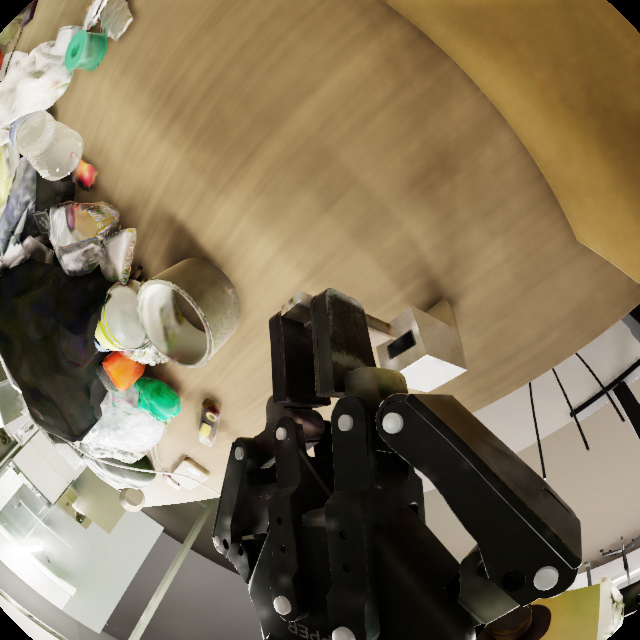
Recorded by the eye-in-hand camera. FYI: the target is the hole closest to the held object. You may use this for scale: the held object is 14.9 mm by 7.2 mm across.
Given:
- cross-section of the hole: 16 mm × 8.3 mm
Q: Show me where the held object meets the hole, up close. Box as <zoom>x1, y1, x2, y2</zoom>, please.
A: <zoom>260, 210, 470, 420</zoom>
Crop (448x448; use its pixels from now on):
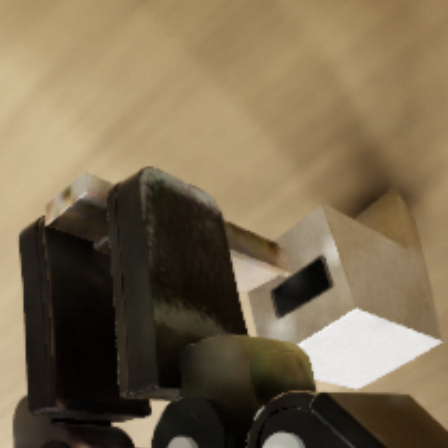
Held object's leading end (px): [261, 273]
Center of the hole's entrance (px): [300, 288]
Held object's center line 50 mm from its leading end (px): [81, 205]
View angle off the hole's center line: 43.6°
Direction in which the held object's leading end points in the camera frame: [0.75, 0.27, 0.60]
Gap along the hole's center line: 13 mm
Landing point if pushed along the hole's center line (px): [300, 288]
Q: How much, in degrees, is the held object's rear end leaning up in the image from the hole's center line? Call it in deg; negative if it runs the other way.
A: 0.0
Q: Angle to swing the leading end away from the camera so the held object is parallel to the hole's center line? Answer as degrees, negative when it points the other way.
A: -7.0
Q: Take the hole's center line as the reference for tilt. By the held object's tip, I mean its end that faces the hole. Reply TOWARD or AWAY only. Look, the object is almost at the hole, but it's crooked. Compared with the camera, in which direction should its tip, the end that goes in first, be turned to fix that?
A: TOWARD
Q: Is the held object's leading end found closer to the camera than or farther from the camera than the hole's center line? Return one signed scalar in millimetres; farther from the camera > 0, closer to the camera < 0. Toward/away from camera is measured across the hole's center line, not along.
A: 0
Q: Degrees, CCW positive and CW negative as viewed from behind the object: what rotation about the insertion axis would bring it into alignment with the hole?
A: 4.4°
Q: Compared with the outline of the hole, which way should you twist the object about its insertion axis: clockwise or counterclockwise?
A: Twist it counterclockwise.
